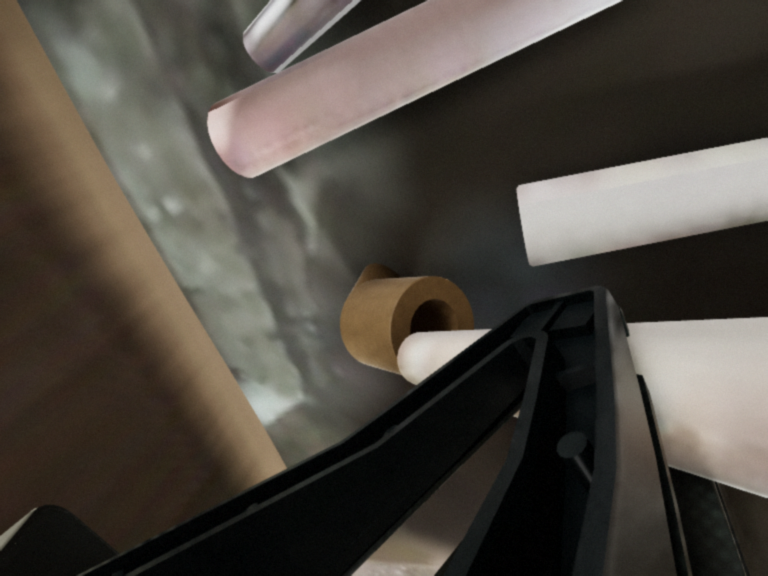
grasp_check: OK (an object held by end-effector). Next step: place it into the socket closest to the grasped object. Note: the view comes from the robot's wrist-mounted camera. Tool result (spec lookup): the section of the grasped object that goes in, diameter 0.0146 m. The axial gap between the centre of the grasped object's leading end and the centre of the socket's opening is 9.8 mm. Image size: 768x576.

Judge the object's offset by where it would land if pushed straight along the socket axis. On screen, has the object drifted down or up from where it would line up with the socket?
Down
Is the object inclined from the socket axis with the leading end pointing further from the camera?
yes
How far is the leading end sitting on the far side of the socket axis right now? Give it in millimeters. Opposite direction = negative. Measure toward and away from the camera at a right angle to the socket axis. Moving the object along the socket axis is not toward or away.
-11.0
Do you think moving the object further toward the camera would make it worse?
Yes
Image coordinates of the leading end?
(419, 358)
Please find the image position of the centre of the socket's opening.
(434, 328)
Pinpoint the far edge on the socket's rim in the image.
(457, 332)
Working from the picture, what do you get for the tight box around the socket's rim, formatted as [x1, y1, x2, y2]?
[410, 299, 457, 358]
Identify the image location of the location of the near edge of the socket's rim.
(410, 324)
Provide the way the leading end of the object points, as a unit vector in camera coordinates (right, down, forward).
[-0.41, 0.08, 0.91]
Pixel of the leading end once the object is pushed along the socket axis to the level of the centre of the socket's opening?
(398, 353)
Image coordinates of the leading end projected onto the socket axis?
(457, 331)
